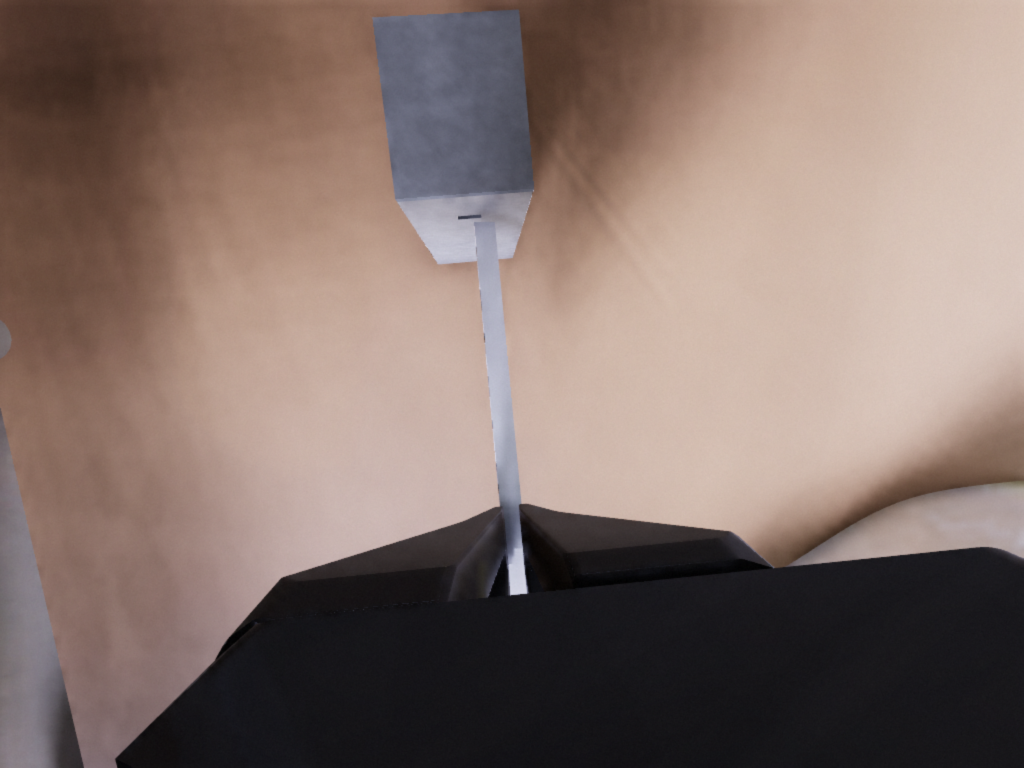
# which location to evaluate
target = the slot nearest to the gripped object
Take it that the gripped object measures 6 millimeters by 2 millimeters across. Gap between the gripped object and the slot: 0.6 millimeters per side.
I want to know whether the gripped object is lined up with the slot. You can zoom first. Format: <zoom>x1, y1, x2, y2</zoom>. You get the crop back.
<zoom>410, 180, 540, 310</zoom>
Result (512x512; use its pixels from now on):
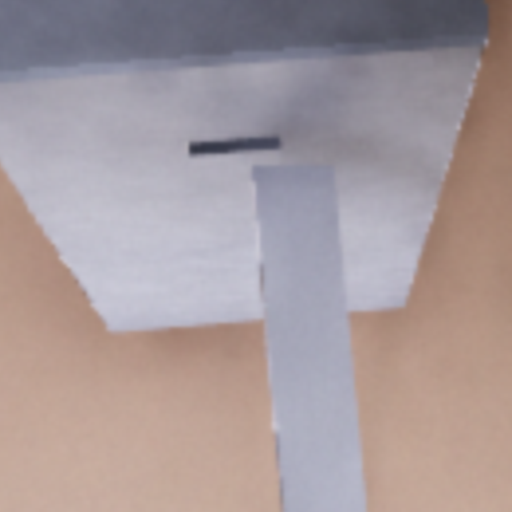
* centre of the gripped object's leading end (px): (291, 170)
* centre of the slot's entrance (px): (234, 146)
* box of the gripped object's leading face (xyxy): [250, 163, 333, 178]
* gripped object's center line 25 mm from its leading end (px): (323, 503)
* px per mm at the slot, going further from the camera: 4.1
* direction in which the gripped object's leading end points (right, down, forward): [-0.10, -0.99, 0.05]
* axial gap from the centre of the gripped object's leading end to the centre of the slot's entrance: 0.0034 m
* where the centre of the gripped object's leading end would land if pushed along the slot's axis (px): (287, 123)

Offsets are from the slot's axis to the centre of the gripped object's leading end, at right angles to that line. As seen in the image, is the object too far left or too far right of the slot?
Too far right

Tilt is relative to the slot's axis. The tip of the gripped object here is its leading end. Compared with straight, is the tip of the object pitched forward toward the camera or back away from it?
The tip is pitched back away from the camera.

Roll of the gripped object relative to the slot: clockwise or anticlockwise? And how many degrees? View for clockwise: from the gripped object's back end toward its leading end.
clockwise, 6 degrees

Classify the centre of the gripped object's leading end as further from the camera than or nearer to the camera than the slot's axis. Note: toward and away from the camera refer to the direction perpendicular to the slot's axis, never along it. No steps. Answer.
nearer

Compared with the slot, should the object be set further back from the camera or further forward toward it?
Further back
